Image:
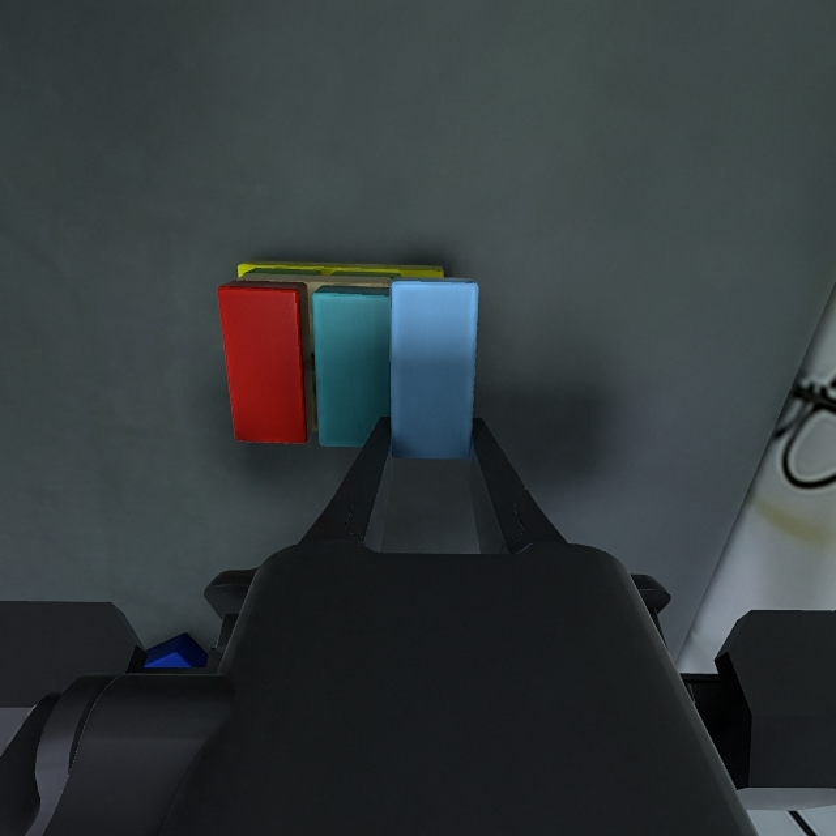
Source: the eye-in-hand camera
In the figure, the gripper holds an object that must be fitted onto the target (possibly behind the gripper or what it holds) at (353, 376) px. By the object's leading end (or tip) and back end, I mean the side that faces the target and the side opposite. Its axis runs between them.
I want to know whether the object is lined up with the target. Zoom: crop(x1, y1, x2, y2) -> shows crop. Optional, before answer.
crop(190, 150, 620, 580)
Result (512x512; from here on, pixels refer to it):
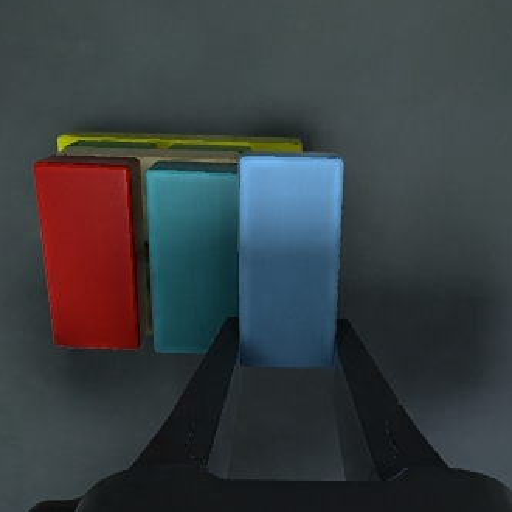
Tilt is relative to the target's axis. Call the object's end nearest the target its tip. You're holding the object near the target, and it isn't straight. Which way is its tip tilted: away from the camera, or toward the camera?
away
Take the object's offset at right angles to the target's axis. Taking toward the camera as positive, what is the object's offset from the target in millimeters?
10 mm
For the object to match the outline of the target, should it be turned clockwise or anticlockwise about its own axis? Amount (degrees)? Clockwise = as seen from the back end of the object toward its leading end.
1 degree clockwise
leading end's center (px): x=287, y=254
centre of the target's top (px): x=194, y=269
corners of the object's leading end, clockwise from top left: x=240, y=150, x=338, y=151, x=329, y=347, x=242, y=346
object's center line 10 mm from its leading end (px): x=288, y=263
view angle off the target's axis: 20 degrees
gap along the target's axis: 0.003 m
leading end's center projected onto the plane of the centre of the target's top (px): x=287, y=251
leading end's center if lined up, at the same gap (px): x=193, y=272
